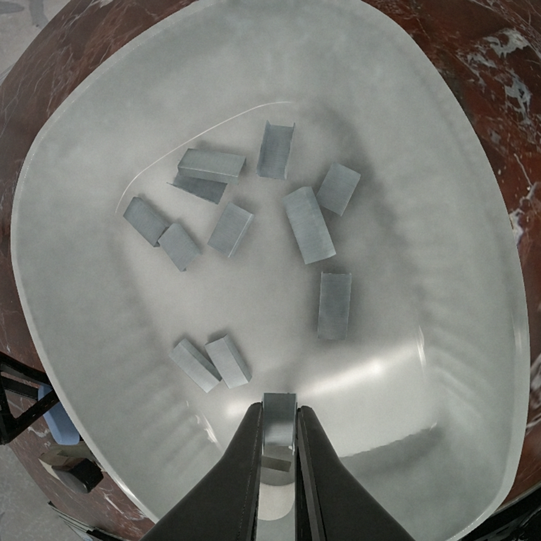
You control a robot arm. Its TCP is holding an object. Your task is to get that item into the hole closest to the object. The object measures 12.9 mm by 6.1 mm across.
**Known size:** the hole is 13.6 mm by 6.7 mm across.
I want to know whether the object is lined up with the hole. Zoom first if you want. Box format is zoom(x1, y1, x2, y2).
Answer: zoom(230, 360, 360, 490)
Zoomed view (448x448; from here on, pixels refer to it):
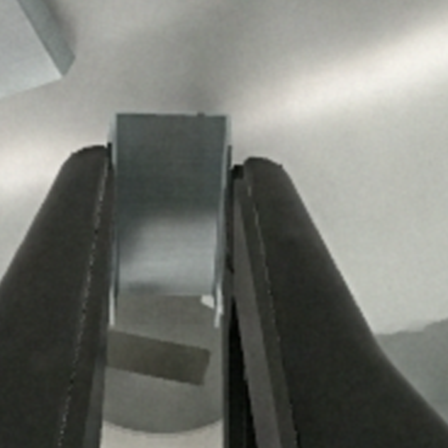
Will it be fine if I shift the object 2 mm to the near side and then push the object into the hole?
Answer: No. Swing the object's rear end 6° right, pivoting on its leading end. Twist it 9° clockwise, as seen from its rear end. Then make that move, and push it straight in.
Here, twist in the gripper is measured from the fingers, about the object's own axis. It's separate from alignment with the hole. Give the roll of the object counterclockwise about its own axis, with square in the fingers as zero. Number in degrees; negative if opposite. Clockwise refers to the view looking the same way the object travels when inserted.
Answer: -1
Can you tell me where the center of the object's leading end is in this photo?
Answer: [164, 309]
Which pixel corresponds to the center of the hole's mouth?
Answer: [154, 357]
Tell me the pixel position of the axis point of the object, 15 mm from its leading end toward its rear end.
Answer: [167, 224]
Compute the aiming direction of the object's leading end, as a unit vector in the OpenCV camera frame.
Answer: [-0.01, 0.99, 0.15]
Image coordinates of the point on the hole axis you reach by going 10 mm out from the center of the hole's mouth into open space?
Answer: [164, 307]
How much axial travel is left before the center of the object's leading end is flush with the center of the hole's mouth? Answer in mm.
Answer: 8 mm
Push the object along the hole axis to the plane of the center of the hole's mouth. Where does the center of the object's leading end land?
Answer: [157, 346]
